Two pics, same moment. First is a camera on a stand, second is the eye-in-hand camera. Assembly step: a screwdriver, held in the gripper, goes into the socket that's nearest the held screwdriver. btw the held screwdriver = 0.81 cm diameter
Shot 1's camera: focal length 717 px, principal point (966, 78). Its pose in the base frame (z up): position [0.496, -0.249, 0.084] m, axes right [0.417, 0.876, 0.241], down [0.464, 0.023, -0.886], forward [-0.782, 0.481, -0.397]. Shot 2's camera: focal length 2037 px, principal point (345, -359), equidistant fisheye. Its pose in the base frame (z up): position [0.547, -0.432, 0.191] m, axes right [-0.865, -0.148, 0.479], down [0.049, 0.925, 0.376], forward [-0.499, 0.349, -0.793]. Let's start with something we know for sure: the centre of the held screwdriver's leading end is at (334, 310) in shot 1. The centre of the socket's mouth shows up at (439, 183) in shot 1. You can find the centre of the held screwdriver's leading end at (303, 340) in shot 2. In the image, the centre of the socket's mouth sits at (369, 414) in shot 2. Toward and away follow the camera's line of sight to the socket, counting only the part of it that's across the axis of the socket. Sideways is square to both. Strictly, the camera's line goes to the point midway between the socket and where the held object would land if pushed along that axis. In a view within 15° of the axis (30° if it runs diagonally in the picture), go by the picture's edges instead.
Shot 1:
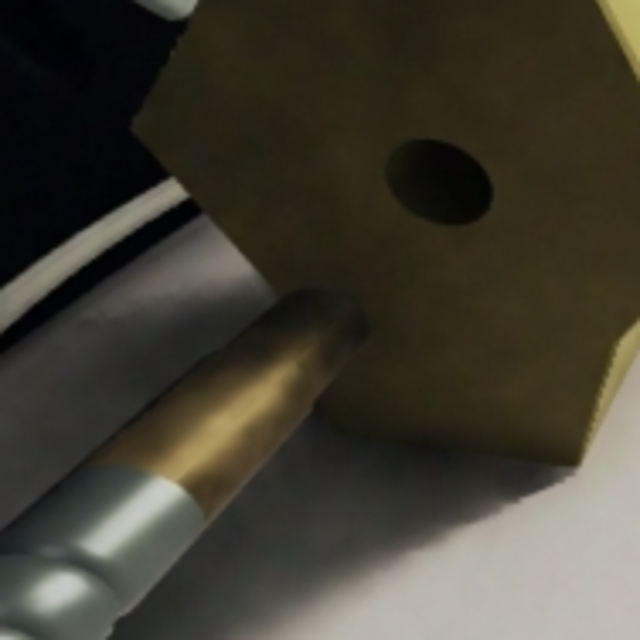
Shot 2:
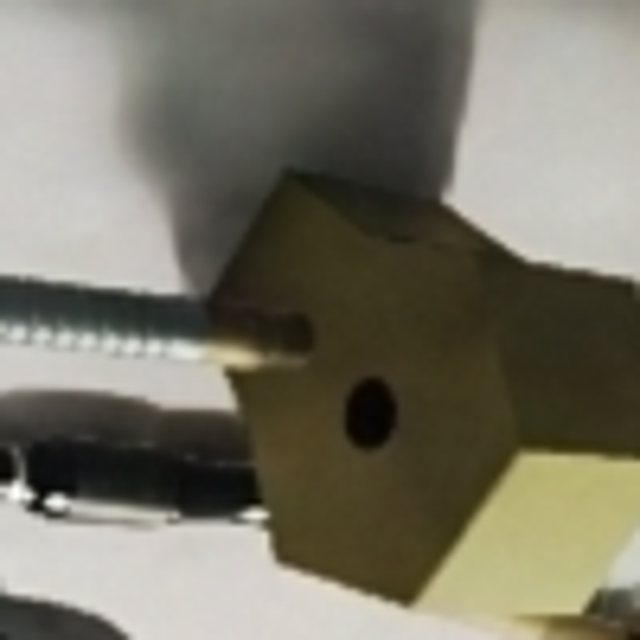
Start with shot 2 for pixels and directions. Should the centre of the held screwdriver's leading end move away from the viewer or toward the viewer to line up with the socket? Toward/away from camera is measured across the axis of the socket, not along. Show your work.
Shot 2: leading end at (303, 340), socket at (369, 414)
Shot 1: leading end at (334, 310), socket at (439, 183)
Let g be the gap along the axis, d the offset away from shot 2's camera, and s the offset downward in shot 2
s ≈ -8.3 mm
In shot 2 it looks 9.3 mm out along the axis: 0.73 g + 0.69 d + 0.02 s = 9.3
In shot 1 it looks 2.3 mm across the axis (down is positive): 0.96 d + 0.3 s = 2.3
Solving: g = 8.3 mm, d = 5.0 mm
Final answer: toward

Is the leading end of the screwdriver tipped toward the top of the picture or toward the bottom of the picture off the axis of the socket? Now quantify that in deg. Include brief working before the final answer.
Leading end at (303, 340)
30 mm back along its center line: (105, 320)
If it were straight, that would be at (109, 309)
The difference has a component of 11.6 px toward the bottom of the picture
At about 8.49 px/mm, that's 11.6 / 8.49 = 1.4 mm
Its rear end leans asin(1.4 / 30) = 3° that way, so its leading end points toward the top of the picture
Final answer: up, 3°

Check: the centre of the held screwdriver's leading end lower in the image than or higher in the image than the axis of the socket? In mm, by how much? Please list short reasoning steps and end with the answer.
Leading end at (303, 340), socket at (369, 414)
Gap along the axis ≈ 8.2 mm
Pushed straight in, it lands at (351, 347)
Its miss has a component of 64.6 px toward the top of the picture
Scale that way ≈ 7.78 px/mm
Offset = 64.6 / 7.78 = 8.3 mm
Final answer: higher, 8.3 mm

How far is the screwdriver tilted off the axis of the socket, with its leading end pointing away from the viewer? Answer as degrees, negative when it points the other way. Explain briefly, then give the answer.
Leading end at (303, 340)
30 mm back along its center line: (105, 320)
If it were straight, that would be at (109, 309)
The difference has a component of 2.9 px away from the viewer
At about 5.06 px/mm, that's 2.9 / 5.06 = 0.6 mm
Its rear end leans asin(0.6 / 30) = 1° that way, so its leading end points toward the viewer
Final answer: -1

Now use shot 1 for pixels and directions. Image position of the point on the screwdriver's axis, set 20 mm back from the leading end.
(98, 541)

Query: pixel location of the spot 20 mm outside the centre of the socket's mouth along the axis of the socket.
(249, 345)

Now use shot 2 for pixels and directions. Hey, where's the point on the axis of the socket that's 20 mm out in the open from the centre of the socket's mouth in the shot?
(247, 400)

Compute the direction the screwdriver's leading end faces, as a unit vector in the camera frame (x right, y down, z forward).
[0.75, 0.28, 0.60]

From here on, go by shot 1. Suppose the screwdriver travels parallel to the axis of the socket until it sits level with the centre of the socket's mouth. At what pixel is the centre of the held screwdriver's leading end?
(399, 250)
